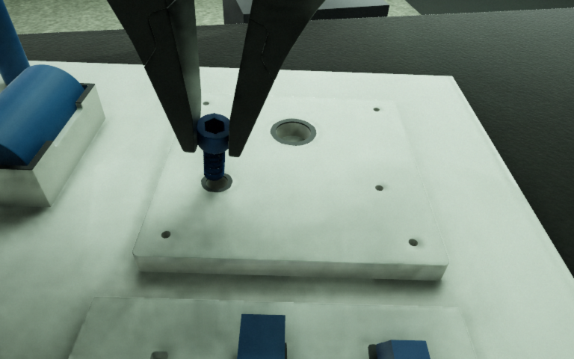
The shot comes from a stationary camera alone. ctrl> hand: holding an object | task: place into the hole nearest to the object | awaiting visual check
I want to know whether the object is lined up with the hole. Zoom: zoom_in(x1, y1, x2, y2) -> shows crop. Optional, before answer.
zoom_in(170, 90, 280, 200)
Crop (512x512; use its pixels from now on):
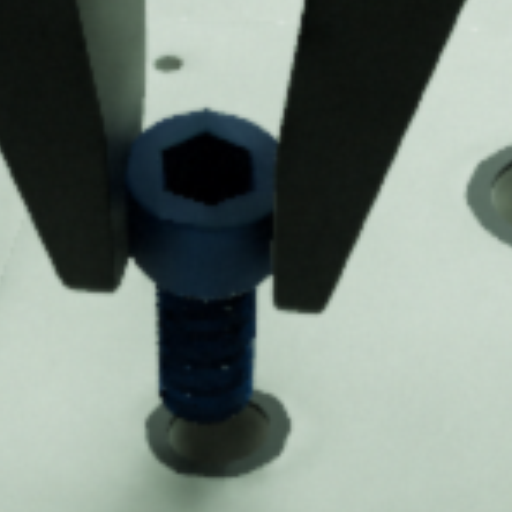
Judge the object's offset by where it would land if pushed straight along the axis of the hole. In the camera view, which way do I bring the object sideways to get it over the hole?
To the right
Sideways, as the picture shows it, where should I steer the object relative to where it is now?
Further right
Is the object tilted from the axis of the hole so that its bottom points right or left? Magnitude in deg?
Left, 4.1 degrees
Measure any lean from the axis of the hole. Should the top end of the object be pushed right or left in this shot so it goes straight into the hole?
Left.
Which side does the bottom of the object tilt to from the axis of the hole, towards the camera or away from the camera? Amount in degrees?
Away, 13.1 degrees
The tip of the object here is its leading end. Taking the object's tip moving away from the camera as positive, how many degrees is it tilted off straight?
13.1°
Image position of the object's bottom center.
(205, 390)
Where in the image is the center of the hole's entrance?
(218, 428)
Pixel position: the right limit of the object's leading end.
(253, 387)
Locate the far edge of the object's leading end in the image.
(202, 352)
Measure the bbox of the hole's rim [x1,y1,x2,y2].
[167, 395, 269, 463]
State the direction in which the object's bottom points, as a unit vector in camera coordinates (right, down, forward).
[-0.15, 0.58, 0.80]
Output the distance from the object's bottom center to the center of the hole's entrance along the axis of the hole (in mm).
5.2 mm
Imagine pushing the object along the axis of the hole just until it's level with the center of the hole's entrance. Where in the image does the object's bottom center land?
(210, 434)
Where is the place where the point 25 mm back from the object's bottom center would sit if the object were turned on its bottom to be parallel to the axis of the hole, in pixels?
(178, 149)
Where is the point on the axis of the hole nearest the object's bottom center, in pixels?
(213, 384)
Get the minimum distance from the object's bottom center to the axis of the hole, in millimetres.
1.0 mm
